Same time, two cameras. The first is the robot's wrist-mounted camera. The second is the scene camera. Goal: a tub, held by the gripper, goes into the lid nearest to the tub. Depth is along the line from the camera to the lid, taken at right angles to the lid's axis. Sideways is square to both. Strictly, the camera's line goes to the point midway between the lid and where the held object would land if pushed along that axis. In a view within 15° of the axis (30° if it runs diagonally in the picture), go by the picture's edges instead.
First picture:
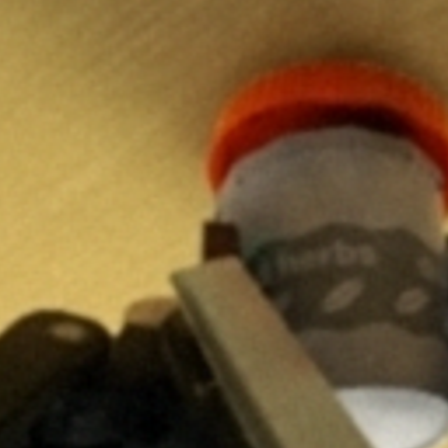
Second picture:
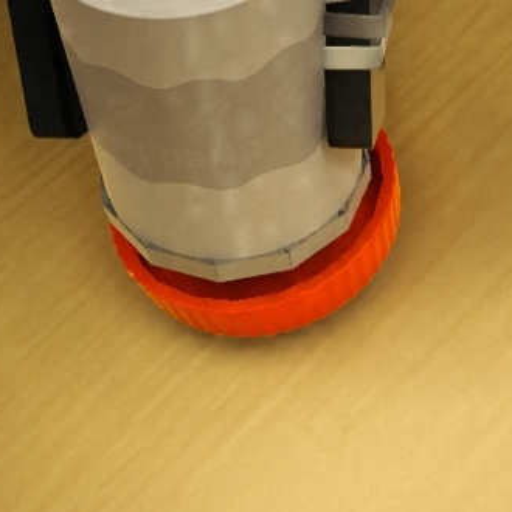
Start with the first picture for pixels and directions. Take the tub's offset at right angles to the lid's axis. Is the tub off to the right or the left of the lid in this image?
The left
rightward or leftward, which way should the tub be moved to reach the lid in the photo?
rightward
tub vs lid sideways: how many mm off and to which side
1 mm, left
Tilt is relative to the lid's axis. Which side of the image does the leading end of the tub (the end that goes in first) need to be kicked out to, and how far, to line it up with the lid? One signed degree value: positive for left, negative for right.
-7.6°
